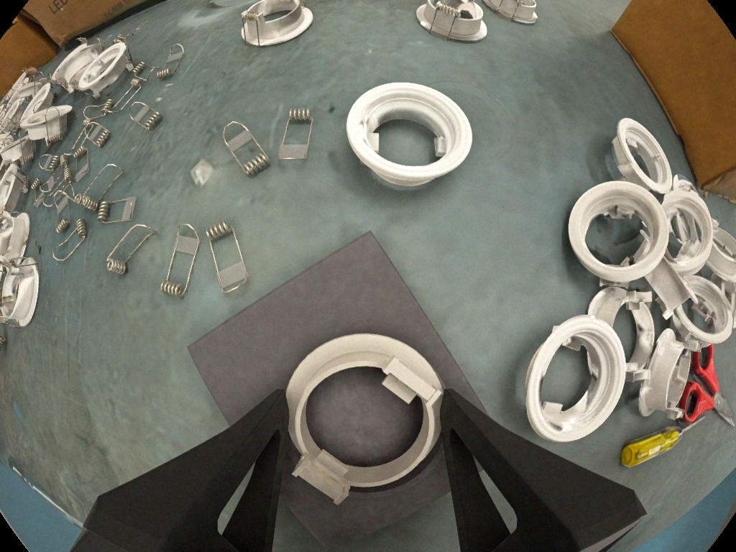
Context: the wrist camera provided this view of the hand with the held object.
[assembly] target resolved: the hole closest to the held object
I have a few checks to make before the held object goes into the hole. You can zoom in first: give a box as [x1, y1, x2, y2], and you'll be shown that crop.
[180, 202, 530, 552]
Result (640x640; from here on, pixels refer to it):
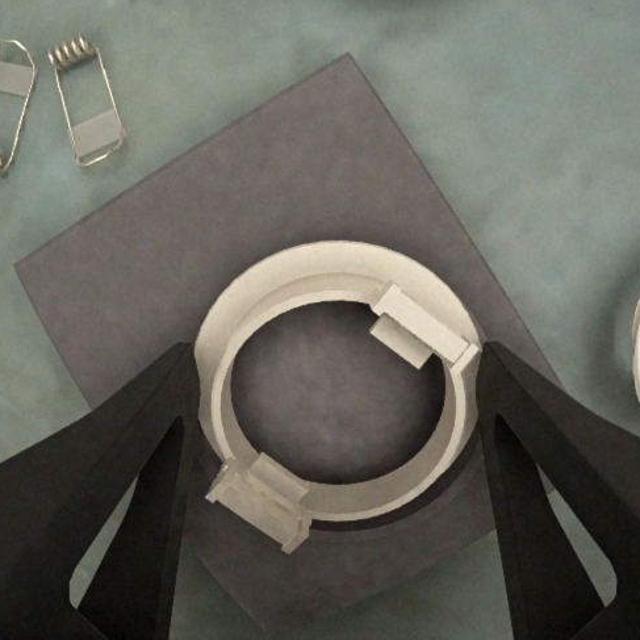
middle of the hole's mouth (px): (340, 408)
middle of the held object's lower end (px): (338, 385)
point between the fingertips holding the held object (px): (338, 368)
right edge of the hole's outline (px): (486, 402)
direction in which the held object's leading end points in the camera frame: [-0.01, 0.15, 0.99]
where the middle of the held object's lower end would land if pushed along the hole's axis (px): (338, 381)
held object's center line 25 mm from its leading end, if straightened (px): (337, 425)

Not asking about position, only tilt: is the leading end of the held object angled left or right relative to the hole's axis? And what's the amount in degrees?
0 deg

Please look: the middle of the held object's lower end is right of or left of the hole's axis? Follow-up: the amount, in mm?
left, 0.6 mm

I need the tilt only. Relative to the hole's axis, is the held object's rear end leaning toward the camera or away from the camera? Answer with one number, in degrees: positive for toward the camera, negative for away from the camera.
-1

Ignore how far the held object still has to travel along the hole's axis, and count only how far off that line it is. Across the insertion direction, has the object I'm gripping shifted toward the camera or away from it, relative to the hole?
It has shifted toward the camera.

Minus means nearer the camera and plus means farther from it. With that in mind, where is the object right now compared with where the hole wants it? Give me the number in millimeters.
-6.2 mm
